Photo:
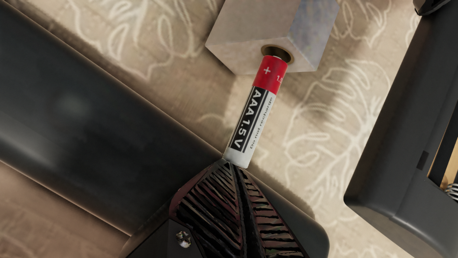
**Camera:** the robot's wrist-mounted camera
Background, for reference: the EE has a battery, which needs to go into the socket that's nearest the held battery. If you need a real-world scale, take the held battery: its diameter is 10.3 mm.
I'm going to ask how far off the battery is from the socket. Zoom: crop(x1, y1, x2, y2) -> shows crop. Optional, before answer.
crop(210, 0, 370, 160)
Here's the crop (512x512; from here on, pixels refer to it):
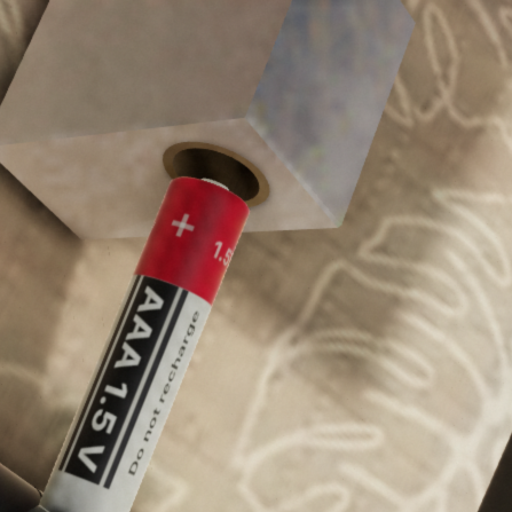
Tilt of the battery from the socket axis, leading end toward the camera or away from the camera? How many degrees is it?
toward, 13.9 degrees
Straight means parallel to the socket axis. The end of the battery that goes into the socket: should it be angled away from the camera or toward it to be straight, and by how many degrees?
Away from the camera, 13.9°
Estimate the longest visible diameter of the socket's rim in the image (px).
91 px
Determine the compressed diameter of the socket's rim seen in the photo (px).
45 px
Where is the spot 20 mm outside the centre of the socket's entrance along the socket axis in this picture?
[160, 313]
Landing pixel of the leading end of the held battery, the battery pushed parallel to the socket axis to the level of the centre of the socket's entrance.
[223, 162]
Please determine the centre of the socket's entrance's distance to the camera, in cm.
18.6 cm
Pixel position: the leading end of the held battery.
[214, 185]
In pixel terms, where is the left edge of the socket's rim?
[173, 158]
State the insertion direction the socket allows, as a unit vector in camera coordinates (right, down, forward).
[0.37, -0.88, 0.32]
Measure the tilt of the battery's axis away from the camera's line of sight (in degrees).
75.2 degrees
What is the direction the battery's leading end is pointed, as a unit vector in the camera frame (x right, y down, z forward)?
[0.38, -0.92, 0.08]
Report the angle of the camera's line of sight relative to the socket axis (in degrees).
61.0 degrees
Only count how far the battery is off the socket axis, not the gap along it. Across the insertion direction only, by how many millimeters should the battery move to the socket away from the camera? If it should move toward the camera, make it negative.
+3.8 mm
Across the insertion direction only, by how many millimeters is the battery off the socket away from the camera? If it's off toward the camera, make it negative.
-3.8 mm
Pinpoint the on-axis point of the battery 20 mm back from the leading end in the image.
[153, 337]
